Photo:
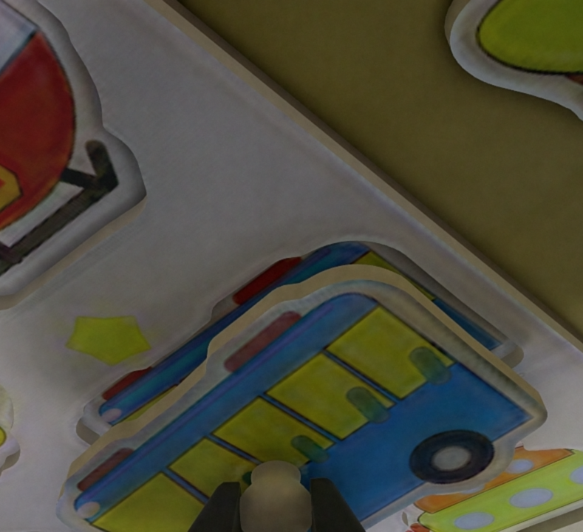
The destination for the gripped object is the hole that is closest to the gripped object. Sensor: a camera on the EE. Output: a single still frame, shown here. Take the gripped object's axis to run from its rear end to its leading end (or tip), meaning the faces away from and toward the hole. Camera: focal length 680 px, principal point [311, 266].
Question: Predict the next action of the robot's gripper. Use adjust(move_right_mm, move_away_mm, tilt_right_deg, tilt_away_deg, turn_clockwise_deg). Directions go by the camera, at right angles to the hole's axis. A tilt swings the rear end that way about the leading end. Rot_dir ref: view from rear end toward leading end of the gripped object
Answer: adjust(0.0, 2.6, 0, 9, 0)

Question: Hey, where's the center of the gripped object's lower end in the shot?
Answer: [278, 463]

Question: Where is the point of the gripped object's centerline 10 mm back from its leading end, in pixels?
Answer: [279, 517]

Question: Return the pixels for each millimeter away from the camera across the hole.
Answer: 3.1

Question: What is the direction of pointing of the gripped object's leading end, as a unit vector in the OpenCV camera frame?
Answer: [-0.05, -0.59, 0.81]

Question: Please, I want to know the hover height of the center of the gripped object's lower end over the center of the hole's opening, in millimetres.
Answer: 13 mm

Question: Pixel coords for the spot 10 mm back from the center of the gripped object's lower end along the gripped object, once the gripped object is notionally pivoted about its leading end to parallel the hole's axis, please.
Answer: [279, 522]

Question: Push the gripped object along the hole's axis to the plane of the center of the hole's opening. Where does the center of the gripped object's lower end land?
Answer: [278, 399]

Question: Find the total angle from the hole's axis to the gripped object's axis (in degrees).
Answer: 9°
